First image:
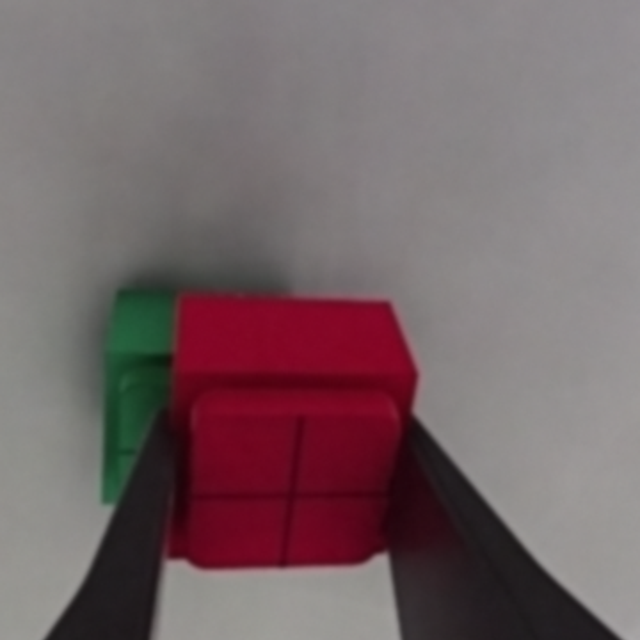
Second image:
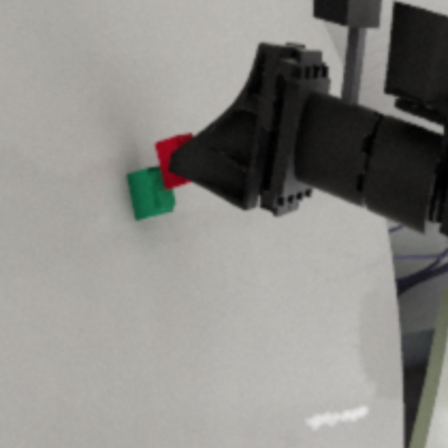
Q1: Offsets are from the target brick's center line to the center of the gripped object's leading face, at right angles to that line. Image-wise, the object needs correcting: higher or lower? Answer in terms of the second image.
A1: Lower
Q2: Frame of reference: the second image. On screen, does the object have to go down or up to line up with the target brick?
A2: Down
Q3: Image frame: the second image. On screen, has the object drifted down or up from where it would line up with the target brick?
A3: Up
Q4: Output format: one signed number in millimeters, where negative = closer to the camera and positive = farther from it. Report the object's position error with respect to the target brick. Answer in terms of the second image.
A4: 11
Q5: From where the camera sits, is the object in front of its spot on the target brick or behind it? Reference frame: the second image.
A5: behind
